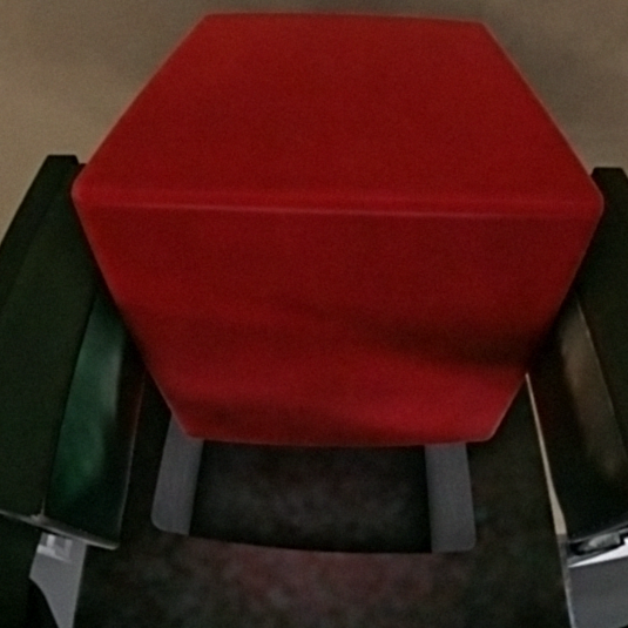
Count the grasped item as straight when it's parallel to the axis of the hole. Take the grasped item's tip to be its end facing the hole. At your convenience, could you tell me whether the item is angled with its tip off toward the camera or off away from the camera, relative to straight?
Toward

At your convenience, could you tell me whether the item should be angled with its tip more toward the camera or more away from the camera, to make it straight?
Away

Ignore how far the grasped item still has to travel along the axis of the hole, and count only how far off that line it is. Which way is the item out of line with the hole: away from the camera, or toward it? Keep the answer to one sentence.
It is out of line away from the camera.

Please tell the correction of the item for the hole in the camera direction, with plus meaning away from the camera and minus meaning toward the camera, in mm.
-14.5 mm

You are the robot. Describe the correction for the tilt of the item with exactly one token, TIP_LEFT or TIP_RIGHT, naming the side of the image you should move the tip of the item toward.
TIP_LEFT

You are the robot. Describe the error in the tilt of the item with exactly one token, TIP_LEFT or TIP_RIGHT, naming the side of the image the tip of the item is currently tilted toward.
TIP_RIGHT

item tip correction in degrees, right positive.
-5

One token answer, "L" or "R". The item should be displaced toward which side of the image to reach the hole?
L

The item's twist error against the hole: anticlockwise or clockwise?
The twist error is anticlockwise.
